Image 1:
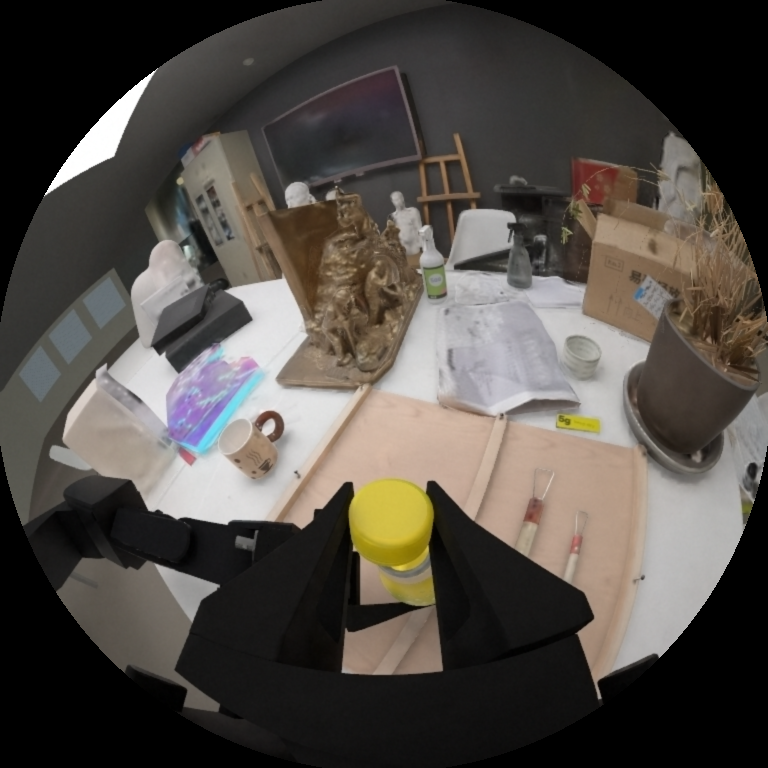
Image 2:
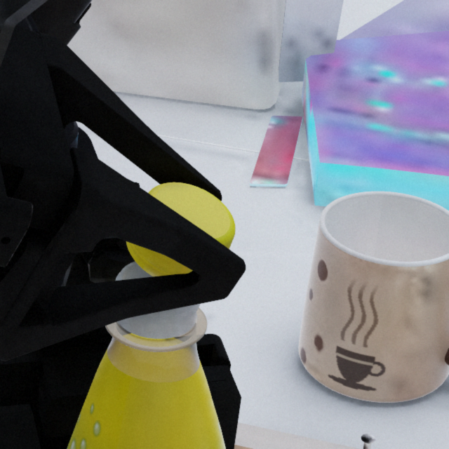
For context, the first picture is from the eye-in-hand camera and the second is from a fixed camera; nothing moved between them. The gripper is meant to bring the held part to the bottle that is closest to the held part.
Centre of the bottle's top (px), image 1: [402, 545]
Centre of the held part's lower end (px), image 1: [390, 531]
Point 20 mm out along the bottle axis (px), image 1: [392, 535]
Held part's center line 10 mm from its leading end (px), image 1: [391, 519]
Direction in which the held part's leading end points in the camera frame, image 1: [0.01, 0.86, 0.51]
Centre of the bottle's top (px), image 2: [158, 278]
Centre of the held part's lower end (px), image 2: [172, 253]
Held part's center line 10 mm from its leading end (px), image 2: [183, 230]
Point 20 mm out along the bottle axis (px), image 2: [162, 222]
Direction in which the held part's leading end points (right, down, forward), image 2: [-0.36, 0.73, 0.58]
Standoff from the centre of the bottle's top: 6.5 mm
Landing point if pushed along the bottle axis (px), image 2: [171, 271]
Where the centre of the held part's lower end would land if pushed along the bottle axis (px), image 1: [394, 535]

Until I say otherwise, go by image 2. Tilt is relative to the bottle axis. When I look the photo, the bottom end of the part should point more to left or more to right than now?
right

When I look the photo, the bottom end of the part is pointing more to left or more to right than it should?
left

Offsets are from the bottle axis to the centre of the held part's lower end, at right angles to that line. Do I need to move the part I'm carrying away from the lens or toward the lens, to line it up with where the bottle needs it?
I need to move it toward the lens.

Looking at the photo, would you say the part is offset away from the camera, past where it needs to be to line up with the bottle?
Yes

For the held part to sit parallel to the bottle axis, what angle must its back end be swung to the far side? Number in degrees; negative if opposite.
+8.7

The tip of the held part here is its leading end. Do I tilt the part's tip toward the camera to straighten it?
Yes.

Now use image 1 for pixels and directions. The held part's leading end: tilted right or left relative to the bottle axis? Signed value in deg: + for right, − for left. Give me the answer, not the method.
-12.3
